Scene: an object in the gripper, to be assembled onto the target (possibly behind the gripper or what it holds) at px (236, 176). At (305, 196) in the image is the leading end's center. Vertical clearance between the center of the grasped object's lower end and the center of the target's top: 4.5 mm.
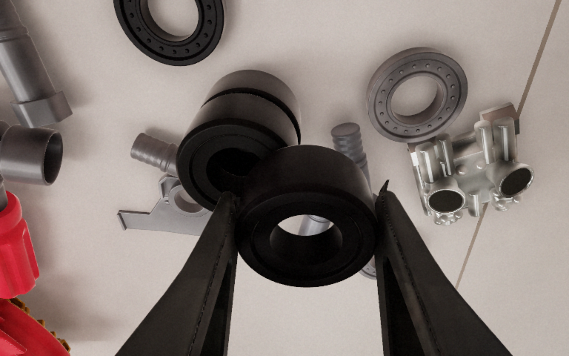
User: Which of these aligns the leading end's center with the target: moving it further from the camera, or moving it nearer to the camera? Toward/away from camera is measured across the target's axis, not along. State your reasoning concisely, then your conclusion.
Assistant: Leading end at (305, 196), target at (236, 176)
Gap along the axis ≈ 4.5 mm
Pushed straight on, it lands at (305, 189)
Its miss has a component of 5.5 px further from the camera
Scale that way ≈ 2.16 px/mm
Offset = 5.5 / 2.16 = 2.5 mm
Answer: nearer
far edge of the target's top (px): (235, 220)
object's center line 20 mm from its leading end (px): (305, 237)
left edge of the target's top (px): (175, 169)
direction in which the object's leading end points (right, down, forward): [0.04, -0.59, 0.81]
